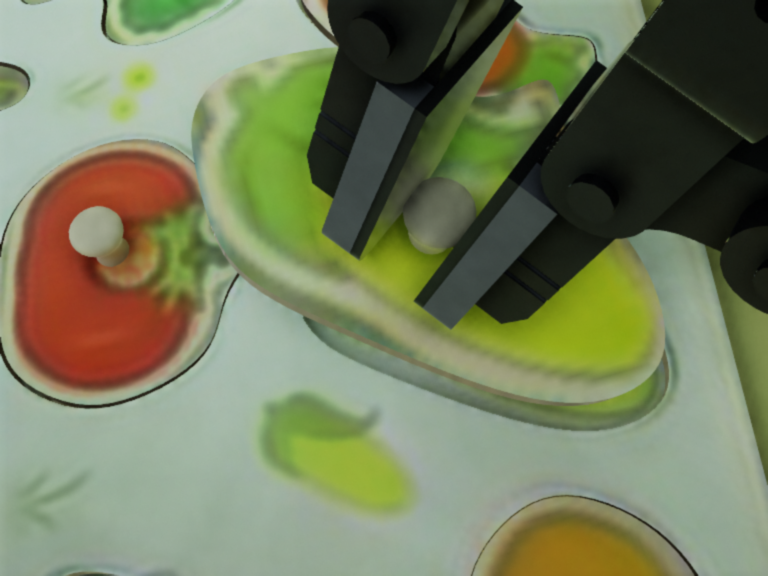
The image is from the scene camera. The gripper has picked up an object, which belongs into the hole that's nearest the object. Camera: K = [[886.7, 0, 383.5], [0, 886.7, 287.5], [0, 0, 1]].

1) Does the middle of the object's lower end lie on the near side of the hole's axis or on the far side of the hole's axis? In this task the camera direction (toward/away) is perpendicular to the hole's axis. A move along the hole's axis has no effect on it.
Near side

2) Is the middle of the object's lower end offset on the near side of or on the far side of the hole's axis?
Near side

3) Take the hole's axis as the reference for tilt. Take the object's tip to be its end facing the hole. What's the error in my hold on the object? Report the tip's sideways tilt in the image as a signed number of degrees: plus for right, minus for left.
-10°

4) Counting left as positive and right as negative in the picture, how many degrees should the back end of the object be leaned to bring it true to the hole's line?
10°

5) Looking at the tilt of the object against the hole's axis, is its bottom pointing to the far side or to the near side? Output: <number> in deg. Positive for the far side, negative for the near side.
9

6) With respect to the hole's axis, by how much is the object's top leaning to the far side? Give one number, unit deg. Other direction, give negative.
-9

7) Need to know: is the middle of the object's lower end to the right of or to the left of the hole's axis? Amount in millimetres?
Left, 6.9 mm
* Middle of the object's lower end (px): (425, 220)
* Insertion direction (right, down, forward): [0.08, 0.40, 0.91]
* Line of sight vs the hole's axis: 24°
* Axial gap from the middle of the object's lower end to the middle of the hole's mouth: 35.7 mm
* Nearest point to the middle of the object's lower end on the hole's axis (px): (467, 197)
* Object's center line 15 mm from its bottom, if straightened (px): (421, 172)
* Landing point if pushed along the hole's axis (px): (433, 305)
